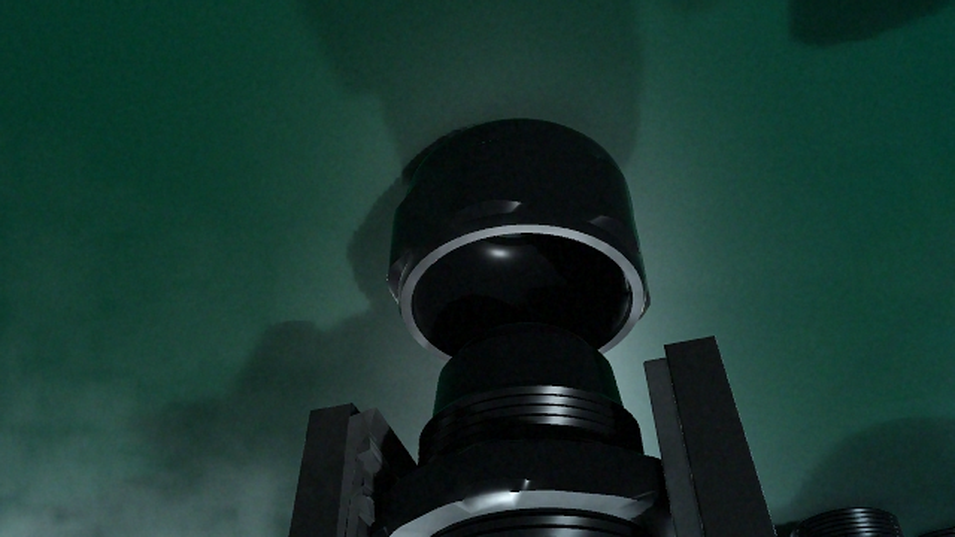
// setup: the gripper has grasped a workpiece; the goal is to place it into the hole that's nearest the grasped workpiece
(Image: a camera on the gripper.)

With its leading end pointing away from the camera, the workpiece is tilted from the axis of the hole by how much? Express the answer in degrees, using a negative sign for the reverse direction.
0
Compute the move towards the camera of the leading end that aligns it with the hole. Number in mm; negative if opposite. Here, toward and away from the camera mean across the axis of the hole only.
8.5
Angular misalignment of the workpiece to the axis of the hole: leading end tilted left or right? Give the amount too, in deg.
1 degree left
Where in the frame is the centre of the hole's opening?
(521, 308)
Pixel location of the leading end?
(524, 360)
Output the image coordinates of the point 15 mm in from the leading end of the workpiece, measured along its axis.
(529, 445)
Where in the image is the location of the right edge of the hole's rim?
(630, 303)
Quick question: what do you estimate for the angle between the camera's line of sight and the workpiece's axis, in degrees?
56
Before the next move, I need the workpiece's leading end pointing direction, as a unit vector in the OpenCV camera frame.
[-0.01, -0.75, 0.66]
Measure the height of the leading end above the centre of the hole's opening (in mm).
3.7
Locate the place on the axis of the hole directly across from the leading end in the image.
(522, 328)
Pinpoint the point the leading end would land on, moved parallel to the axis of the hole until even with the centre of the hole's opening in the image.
(523, 341)
